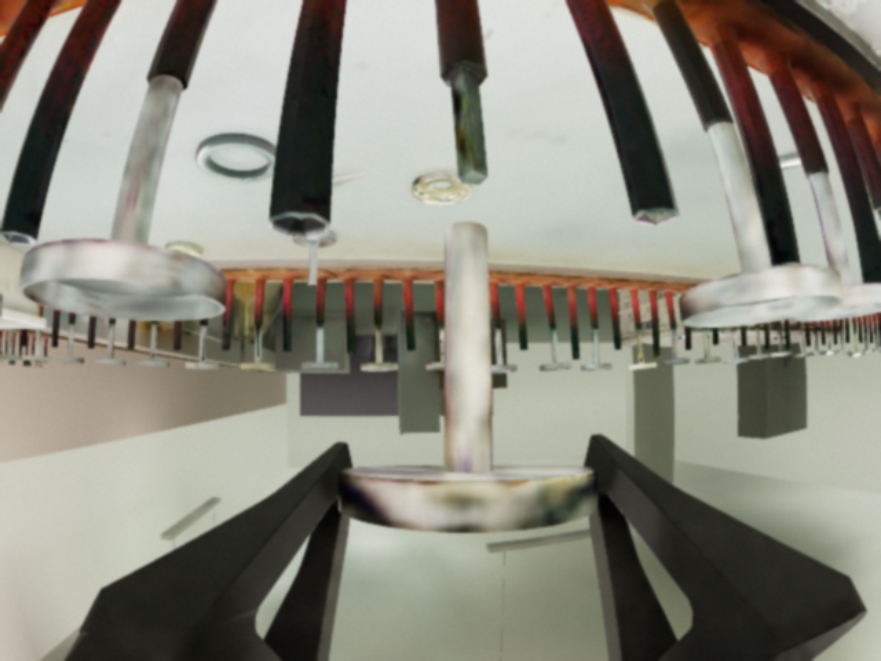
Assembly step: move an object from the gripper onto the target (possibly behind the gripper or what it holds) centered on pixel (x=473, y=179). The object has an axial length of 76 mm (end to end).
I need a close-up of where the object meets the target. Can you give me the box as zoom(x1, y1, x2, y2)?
zoom(350, 130, 580, 360)
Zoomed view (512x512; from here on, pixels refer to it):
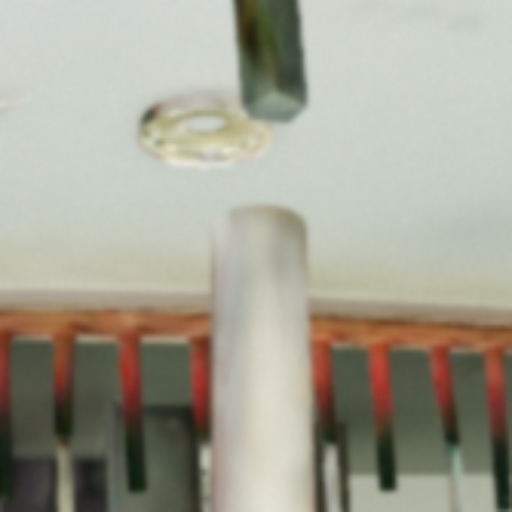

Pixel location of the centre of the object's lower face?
[258, 227]

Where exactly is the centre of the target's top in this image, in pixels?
[274, 112]

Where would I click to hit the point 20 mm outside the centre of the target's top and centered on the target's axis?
[280, 251]

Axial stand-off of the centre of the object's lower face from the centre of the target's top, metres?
0.016 m

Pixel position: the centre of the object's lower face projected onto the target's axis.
[279, 223]

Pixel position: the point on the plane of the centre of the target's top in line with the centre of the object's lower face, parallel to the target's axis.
[254, 117]

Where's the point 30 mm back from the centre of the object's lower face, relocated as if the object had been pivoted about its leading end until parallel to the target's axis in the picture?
[264, 457]

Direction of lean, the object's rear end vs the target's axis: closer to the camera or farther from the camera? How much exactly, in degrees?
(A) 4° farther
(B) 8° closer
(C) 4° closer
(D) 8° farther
B

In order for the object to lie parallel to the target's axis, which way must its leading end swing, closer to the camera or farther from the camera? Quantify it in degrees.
closer, 8°

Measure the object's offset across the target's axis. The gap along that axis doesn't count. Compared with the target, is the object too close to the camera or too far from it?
Too far
